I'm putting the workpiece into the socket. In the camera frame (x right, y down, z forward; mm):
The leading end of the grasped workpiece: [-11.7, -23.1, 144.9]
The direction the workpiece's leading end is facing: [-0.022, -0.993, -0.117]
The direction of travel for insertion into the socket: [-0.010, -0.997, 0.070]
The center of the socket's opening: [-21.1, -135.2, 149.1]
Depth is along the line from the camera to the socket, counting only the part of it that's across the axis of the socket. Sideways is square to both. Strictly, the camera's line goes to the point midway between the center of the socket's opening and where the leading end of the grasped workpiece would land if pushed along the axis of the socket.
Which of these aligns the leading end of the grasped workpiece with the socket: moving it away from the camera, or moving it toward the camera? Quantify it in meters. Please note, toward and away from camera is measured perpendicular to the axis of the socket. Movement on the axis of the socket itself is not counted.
0.0028 m toward
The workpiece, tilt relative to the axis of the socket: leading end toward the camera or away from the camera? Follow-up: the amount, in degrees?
11° toward
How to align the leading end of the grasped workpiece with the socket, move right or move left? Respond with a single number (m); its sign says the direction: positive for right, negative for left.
-0.0087
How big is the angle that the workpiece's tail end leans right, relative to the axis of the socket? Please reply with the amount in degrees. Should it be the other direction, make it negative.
2
